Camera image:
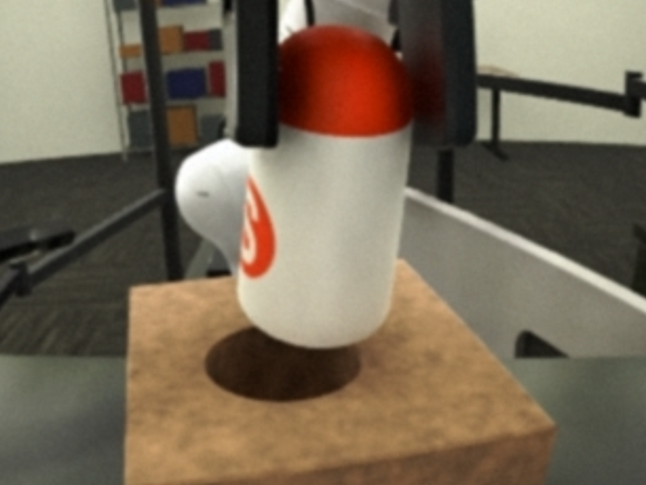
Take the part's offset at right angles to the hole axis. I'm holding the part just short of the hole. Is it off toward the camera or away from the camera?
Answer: It's off away from the camera.

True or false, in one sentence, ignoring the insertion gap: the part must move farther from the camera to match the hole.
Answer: False, it must not move farther from the camera.

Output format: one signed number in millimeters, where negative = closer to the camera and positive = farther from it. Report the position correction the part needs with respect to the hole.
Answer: -8.2

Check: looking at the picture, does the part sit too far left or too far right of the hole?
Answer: Too far right

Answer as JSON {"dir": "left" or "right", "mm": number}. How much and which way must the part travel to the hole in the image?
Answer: {"dir": "left", "mm": 6.7}

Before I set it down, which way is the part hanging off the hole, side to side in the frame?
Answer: Right

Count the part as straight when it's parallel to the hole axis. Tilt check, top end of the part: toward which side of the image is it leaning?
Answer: Right

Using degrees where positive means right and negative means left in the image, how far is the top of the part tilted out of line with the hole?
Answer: 6°

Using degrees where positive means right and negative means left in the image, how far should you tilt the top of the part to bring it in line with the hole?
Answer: -6°

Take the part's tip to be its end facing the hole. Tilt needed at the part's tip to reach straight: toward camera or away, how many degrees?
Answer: Toward, 14°

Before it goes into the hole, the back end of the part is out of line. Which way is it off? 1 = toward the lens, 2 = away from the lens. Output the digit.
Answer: 1

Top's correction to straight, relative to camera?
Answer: 14° away from the camera.
